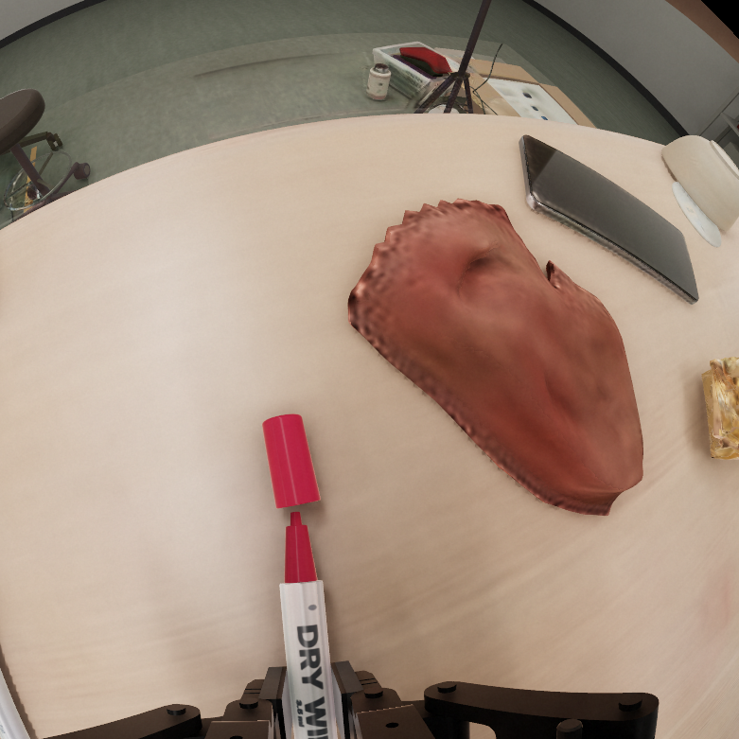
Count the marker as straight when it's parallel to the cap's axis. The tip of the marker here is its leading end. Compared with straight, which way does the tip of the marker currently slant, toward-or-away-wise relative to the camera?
Away from the camera

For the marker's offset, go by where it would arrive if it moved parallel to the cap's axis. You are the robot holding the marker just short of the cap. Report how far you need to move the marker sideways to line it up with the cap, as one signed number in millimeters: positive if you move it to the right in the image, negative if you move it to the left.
+1.8 mm

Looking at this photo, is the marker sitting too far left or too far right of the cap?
It's sitting too far left.

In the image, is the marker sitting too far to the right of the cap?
No

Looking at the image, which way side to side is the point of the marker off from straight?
Right
